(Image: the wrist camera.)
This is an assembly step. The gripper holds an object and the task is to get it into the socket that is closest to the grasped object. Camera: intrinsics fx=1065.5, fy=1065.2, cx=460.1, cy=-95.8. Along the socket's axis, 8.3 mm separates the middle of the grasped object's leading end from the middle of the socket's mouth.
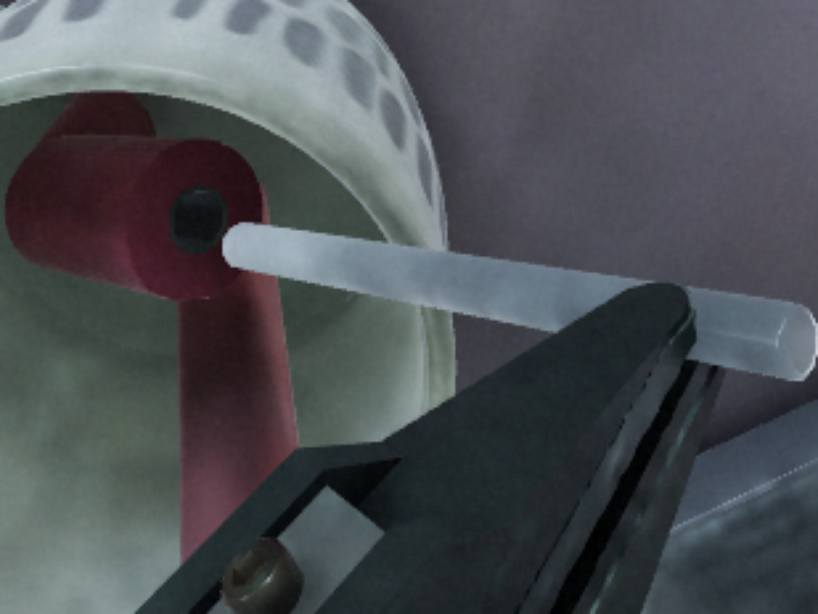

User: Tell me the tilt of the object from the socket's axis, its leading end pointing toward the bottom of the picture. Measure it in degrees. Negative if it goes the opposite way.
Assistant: 0

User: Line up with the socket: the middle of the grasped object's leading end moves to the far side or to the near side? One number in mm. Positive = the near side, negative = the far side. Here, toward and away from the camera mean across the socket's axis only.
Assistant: 2.6

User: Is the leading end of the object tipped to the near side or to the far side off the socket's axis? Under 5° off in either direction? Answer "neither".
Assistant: neither

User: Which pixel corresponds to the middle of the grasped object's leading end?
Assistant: (239, 244)

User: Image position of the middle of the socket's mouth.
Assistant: (198, 219)

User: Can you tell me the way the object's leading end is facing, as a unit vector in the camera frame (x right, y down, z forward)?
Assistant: [-0.68, 0.13, 0.72]

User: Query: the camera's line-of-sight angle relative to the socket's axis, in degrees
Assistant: 32

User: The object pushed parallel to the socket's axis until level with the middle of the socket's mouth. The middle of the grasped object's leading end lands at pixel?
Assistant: (208, 239)
